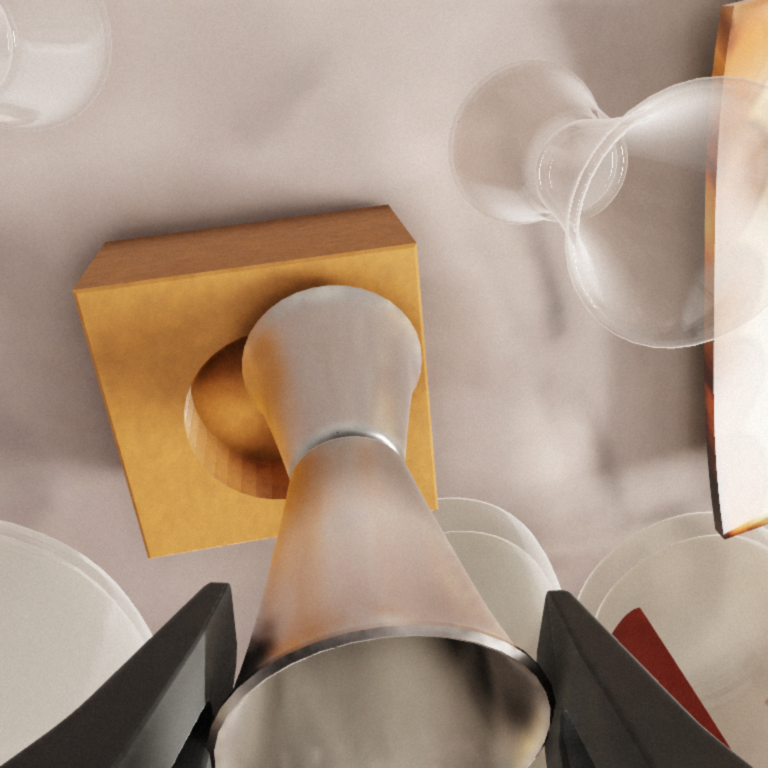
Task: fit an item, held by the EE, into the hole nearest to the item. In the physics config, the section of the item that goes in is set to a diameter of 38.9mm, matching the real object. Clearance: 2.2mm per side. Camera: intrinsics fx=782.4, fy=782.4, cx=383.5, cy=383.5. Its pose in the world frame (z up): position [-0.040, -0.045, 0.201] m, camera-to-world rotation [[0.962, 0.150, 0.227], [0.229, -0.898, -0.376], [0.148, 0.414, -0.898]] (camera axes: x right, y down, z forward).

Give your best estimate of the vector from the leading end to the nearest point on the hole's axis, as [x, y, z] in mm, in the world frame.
[-8.0, -16.7, 0.0]

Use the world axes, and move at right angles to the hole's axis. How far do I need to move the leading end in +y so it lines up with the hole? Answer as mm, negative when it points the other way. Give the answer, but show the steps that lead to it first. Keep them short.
Move right ≈ -12.8 mm, along [0.95, 0.31, 0.00]
Move away from the camera ≈ 13.3 mm, along [0.31, -0.95, 0.00]
y: -12.8 × 0.31 + 13.3 × -0.95 = -16.6 mm
Answer: -16.6

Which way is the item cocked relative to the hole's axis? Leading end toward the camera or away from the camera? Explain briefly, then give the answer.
Leading end at [332, 364]
50 mm back along its center line: [355, 525]
If it were straight, that would be at [360, 486]
The difference has a component of 39.9 px away from the camera
At about 5.15 px/mm, that's 39.9 / 5.15 = 7.7 mm
Its tail end leans asin(7.7 / 50) = 9° that way, so its leading end points toward the camera
Answer: Toward

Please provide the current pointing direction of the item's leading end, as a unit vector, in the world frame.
[-0.02, 0.16, -0.99]

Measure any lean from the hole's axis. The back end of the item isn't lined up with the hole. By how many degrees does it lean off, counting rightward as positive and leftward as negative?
-2°

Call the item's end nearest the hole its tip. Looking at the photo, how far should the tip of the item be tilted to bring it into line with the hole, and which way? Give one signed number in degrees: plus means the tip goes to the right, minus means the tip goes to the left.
-2°

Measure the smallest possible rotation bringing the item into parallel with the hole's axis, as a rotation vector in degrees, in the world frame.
[-9, -1, 0]

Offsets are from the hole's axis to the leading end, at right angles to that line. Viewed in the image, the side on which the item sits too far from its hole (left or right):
Right

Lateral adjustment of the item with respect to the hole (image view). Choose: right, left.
Left

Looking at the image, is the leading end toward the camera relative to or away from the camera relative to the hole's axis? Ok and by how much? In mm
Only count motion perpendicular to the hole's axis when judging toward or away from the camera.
Toward, 13.3 mm
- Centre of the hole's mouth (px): [281, 418]
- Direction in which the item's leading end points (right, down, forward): [-0.13, -0.55, 0.82]
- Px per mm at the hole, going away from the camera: 3.9
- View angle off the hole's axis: 27 degrees
